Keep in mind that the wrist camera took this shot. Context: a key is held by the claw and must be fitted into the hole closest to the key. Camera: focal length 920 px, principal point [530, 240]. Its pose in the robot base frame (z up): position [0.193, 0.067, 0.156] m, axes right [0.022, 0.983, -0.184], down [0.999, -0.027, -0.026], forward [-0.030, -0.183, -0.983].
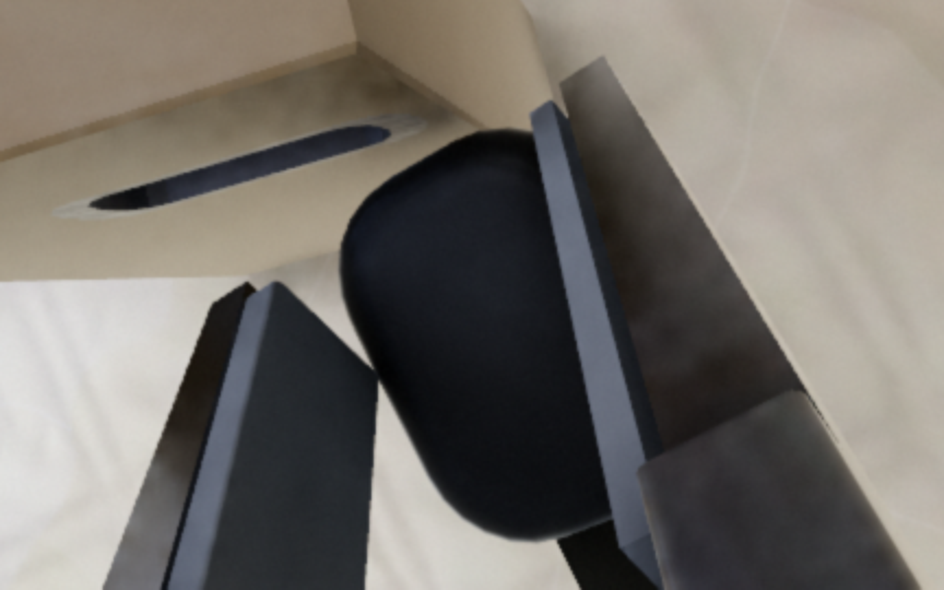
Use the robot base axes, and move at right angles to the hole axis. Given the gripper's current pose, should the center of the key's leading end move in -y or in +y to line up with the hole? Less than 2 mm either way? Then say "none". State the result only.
-y

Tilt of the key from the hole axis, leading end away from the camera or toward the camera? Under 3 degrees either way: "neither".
neither

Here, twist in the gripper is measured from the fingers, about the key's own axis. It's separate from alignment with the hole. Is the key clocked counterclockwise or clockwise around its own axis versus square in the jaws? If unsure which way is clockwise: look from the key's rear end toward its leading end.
Counterclockwise

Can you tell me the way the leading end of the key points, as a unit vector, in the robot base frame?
[-0.90, -0.42, 0.08]

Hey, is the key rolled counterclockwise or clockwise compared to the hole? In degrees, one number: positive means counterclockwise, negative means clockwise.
10

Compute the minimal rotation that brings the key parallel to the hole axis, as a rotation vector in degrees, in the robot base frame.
[1, -5, -12]

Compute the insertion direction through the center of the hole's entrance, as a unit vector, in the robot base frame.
[-0.97, -0.22, 0.00]

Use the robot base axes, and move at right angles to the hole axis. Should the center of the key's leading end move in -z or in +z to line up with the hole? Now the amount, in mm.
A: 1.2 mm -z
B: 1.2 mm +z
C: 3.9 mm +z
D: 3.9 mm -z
C

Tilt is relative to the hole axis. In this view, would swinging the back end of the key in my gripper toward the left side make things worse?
No
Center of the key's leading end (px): [427, 158]
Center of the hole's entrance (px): [241, 170]
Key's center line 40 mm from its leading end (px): [625, 556]
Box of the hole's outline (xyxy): [89, 126, 389, 210]
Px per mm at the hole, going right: 11.6
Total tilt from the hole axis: 13 degrees
